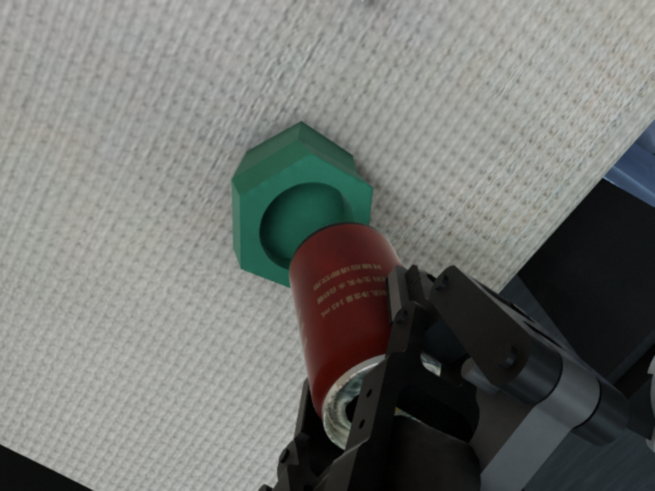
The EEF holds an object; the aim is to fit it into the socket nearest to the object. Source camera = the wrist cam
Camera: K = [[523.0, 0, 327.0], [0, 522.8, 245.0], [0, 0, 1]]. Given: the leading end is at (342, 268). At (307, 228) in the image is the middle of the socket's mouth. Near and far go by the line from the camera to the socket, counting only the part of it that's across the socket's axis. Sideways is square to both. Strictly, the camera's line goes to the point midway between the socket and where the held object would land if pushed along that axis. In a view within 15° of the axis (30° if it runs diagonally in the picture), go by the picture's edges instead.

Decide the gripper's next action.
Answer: Tilt the object's rear end 9.1° right, pivoting on its leading end. Move the object 3.1 mm left and 2.1 mm toward the camera. Then slide it straight in.
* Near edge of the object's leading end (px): (316, 229)
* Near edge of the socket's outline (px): (282, 191)
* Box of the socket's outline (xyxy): [259, 182, 353, 271]
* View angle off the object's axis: 35.9°
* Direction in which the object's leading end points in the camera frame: [-0.17, -0.52, 0.84]
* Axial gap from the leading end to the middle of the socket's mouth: 46.0 mm
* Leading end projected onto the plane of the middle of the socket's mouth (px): (314, 228)
